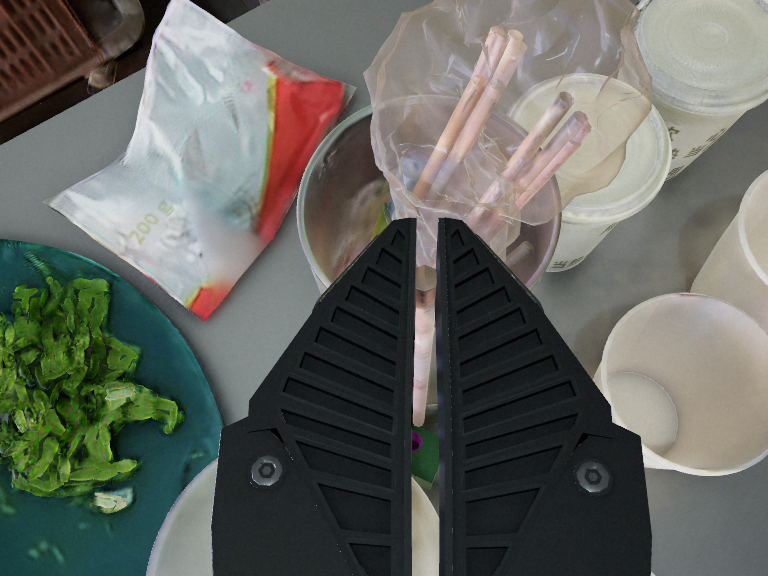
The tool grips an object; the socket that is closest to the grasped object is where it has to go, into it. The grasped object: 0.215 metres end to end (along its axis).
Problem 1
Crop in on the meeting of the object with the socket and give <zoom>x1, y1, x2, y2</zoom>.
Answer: <zoom>380, 390, 480, 490</zoom>
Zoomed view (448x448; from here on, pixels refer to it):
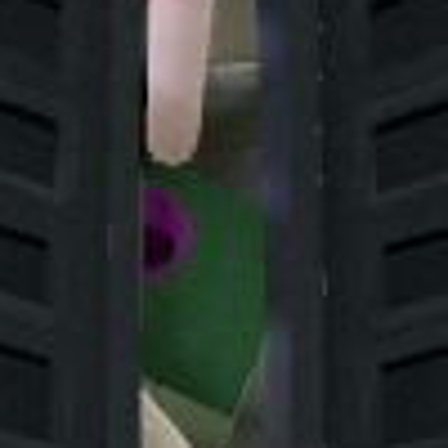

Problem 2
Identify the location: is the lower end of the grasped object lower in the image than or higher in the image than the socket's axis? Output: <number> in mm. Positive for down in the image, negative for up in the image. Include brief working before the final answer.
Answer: Bottom at [171, 140], socket at [141, 230]
Gap along the axis ≈ 6.3 mm
Pushed straight in, it lands at [171, 150]
Its miss has a component of 80.0 px up in the image
Scale that way ≈ 9.06 px/mm
Offset = 80.0 / 9.06 = 8.8 mm
Answer: -8.8

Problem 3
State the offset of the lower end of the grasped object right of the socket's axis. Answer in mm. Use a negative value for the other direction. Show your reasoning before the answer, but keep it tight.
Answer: Bottom at [171, 140], socket at [141, 230]
Gap along the axis ≈ 6.3 mm
Pushed straight in, it lands at [171, 150]
Its miss has a component of 31.6 px right
Scale that way ≈ 8.98 px/mm
Offset = 31.6 / 8.98 = 3.5 mm
Answer: +3.5

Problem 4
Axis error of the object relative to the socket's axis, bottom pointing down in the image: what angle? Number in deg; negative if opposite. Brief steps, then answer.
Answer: Bottom at [171, 140]
50 mm back along its center line: [174, 71]
If it were straight, that would be at [172, 48]
The difference has a component of 22.2 px down in the image
At about 10.49 px/mm, that's 22.2 / 10.49 = 2.1 mm
Its top leans asin(2.1 / 50) = 2° that way, so its bottom points up in the image
Answer: -2

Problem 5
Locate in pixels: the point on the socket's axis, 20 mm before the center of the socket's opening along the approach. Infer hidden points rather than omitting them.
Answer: [139, 202]
